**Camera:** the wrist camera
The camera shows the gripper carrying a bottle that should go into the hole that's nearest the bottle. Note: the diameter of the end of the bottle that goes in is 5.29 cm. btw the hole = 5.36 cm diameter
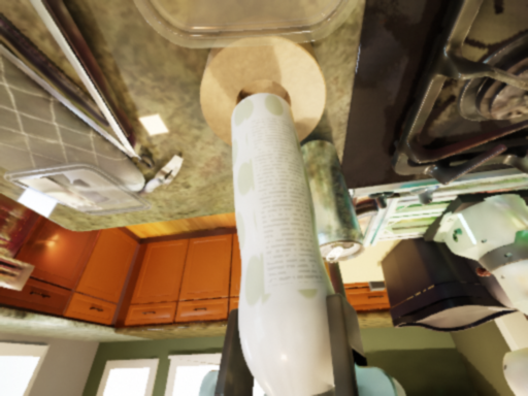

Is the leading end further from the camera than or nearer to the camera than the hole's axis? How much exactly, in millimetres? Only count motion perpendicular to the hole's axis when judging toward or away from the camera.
7.6 mm nearer
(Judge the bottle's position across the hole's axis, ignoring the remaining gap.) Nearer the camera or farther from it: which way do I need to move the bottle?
Farther from it.
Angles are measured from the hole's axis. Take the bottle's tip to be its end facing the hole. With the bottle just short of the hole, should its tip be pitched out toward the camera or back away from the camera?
Back away from the camera
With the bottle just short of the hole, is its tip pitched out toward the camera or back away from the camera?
Out toward the camera
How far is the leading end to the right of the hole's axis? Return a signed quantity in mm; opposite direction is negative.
-1.8
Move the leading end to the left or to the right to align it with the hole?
right
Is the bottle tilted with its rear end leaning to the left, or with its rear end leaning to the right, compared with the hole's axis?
right
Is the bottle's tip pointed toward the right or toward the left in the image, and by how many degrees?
Toward the left, 3.5°
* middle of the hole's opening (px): (263, 107)
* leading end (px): (262, 119)
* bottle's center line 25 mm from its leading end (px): (264, 140)
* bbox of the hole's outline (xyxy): [235, 79, 291, 130]
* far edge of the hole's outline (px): (264, 130)
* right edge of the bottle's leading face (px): (291, 116)
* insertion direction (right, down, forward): [-0.03, -0.80, 0.59]
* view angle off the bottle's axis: 39.9°
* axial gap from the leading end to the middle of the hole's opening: 29.9 mm
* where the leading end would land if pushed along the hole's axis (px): (261, 100)
